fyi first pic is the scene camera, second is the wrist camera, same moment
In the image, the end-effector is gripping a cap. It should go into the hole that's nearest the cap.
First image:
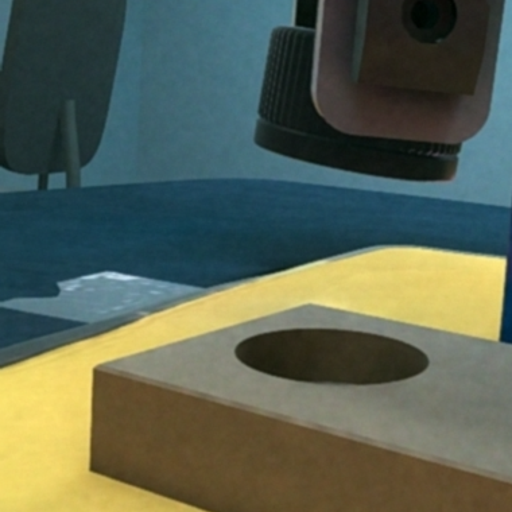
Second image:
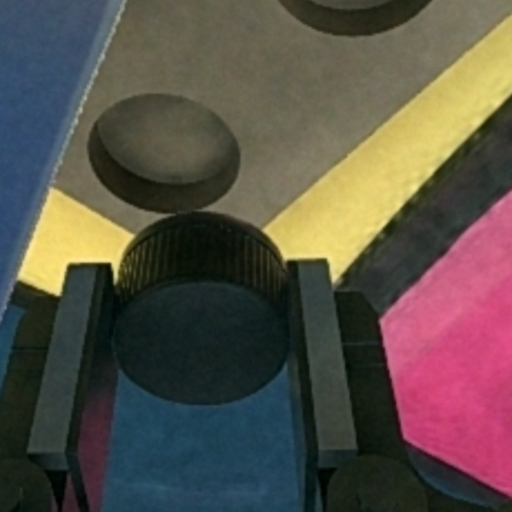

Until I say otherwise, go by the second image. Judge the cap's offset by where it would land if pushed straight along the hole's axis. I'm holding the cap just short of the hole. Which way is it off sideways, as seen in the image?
Right.
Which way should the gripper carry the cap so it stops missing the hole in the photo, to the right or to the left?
It should carry it to the left.
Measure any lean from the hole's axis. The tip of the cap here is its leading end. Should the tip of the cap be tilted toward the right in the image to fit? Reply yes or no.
yes
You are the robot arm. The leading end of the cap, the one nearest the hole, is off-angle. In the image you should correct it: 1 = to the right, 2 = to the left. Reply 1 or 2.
1
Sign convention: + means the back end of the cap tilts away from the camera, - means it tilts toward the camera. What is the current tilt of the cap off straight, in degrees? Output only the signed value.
-6
